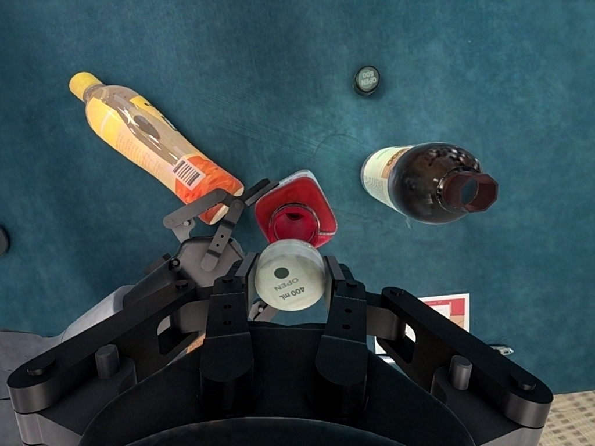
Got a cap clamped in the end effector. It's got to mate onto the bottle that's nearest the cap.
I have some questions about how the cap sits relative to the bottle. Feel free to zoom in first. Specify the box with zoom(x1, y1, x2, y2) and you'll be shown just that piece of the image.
zoom(210, 150, 360, 300)
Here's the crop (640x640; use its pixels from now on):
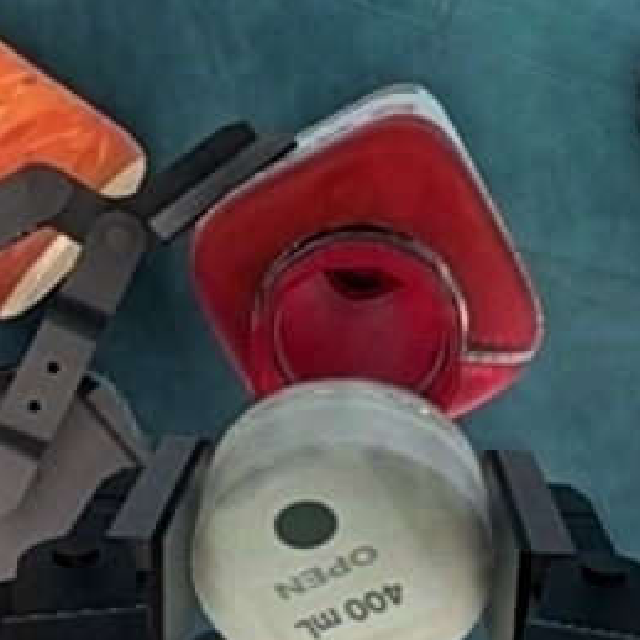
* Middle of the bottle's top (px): (355, 362)
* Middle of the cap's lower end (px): (345, 496)
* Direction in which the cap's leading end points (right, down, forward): [0.01, -0.44, 0.90]
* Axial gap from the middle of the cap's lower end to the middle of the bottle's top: 19.8 mm
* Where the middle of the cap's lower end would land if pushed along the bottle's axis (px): (352, 447)
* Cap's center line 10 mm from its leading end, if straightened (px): (342, 526)
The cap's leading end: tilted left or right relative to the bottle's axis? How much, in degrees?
3 deg left
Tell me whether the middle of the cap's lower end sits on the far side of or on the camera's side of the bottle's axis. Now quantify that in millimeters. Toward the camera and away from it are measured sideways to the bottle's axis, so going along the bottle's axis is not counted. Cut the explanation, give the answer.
14.5 mm to the far side
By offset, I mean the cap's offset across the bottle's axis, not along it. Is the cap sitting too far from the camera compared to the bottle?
Yes
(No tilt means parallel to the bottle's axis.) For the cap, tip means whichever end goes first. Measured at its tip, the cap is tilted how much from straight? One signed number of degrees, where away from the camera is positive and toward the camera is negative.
-12°
